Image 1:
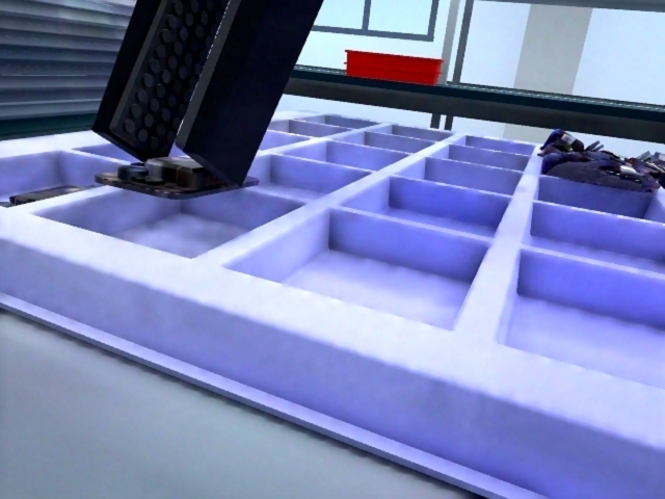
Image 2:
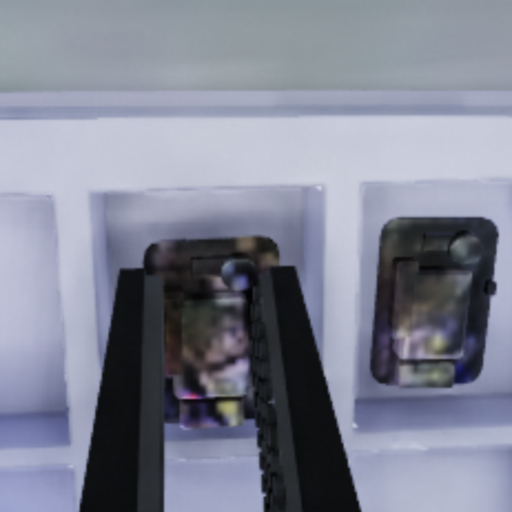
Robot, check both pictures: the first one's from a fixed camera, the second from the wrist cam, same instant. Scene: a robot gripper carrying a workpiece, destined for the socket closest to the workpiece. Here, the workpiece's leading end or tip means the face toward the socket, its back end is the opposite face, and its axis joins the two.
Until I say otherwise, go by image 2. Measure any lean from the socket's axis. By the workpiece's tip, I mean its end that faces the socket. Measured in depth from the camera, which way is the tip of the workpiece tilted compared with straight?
Toward the camera
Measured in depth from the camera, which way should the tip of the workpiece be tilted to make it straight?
Away from the camera
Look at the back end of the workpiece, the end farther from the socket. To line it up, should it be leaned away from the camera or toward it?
Toward it
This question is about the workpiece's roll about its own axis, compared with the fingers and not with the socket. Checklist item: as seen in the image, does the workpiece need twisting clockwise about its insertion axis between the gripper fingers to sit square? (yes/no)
Yes
